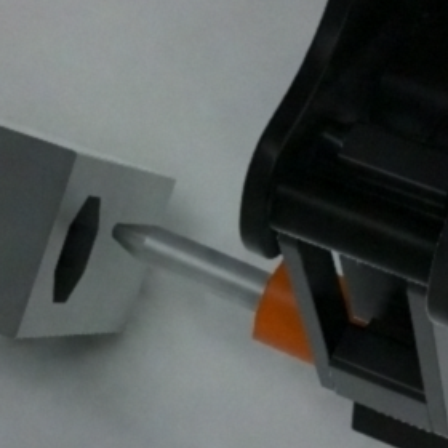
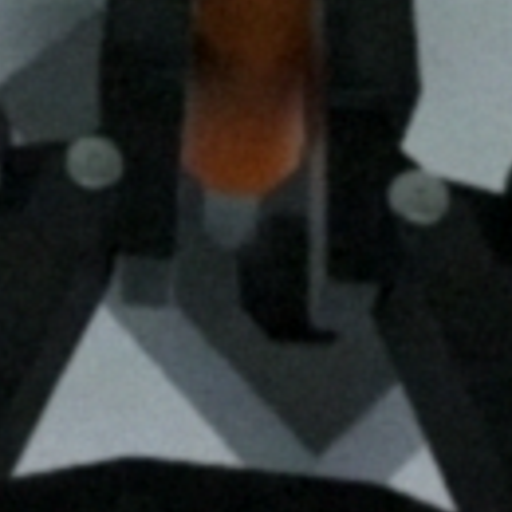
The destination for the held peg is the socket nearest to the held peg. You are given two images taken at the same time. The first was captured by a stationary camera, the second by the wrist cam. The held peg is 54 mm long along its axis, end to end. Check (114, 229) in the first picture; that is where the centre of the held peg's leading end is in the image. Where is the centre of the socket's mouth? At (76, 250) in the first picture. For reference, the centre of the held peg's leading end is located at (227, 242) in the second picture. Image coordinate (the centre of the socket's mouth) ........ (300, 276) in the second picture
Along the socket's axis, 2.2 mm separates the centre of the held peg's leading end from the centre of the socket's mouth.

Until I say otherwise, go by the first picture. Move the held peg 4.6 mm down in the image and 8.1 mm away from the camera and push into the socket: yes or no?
No. That move goes the wrong way. Swing the held peg's rear end 3.7 deg up in the image and 3.6 deg away from the camera, pivoting on its leading end. Move the held peg 4.6 mm down in the image and 8.1 mm toward the camera. Then guide it straight in.
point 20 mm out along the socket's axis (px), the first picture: (205, 295)
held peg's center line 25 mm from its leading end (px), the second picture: (237, 144)
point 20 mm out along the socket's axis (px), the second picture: (298, 201)
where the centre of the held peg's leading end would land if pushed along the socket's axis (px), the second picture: (228, 250)
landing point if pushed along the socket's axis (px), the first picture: (100, 224)
